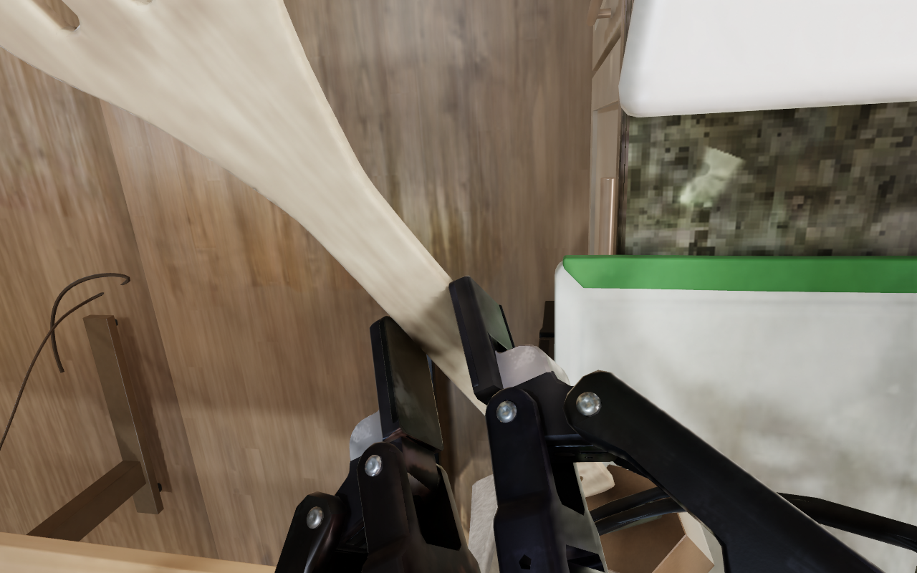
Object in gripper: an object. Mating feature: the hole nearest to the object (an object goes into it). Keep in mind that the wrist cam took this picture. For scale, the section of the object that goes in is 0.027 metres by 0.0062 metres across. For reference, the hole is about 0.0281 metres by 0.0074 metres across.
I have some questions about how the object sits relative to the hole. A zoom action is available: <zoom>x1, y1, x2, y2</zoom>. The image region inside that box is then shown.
<zoom>490, 363, 700, 573</zoom>
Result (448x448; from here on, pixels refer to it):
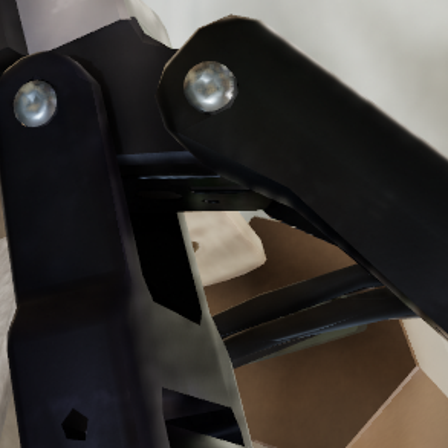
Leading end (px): (209, 273)
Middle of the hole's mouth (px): (288, 331)
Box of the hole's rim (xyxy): [222, 296, 357, 363]
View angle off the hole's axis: 23 deg
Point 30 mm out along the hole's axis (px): (236, 283)
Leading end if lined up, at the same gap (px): (285, 328)
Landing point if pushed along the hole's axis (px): (213, 276)

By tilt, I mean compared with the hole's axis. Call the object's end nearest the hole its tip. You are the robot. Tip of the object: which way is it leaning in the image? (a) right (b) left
b

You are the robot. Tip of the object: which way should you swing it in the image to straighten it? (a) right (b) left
a

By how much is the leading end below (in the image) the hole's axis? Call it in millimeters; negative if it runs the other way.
-14
